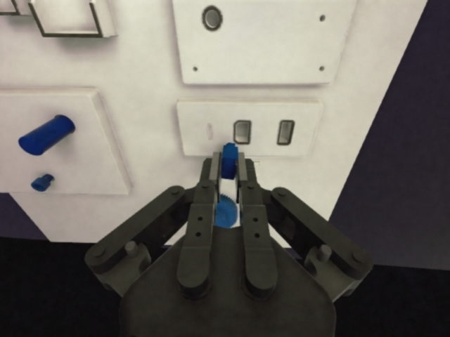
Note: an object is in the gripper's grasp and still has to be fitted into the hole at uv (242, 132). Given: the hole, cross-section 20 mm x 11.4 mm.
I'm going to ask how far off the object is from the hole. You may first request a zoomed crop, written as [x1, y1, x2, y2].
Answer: [170, 80, 270, 180]
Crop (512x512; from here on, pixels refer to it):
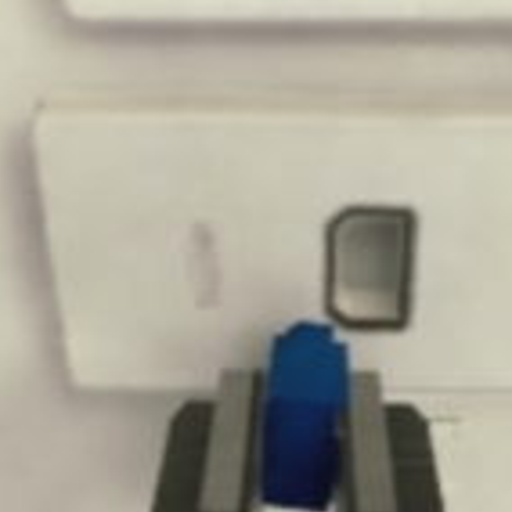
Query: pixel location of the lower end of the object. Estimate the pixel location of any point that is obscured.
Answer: [303, 363]
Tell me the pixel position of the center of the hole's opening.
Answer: [368, 271]
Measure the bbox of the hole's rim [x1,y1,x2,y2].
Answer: [334, 215, 404, 323]
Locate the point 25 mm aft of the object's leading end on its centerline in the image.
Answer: [299, 452]
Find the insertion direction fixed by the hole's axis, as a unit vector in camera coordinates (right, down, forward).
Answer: [0.03, -0.60, 0.80]
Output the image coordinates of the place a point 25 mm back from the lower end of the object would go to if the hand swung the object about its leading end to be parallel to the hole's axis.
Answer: [300, 451]
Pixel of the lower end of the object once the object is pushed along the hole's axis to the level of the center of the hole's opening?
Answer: [303, 340]
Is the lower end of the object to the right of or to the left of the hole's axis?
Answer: Left
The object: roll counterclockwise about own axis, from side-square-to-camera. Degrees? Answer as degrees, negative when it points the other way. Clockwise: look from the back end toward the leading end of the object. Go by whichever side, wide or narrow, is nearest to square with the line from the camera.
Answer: -6
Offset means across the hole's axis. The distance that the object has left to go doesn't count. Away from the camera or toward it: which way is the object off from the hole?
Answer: away
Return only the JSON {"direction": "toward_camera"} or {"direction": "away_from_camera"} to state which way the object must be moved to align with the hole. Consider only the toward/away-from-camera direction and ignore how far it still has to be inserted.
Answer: {"direction": "toward_camera"}
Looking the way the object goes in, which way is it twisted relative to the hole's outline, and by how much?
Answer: Clockwise, 8°
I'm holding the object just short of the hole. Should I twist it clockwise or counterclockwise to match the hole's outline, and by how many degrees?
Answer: Counterclockwise, 8 degrees.
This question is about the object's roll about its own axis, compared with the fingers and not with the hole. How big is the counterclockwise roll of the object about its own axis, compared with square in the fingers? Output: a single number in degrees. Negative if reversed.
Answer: -8
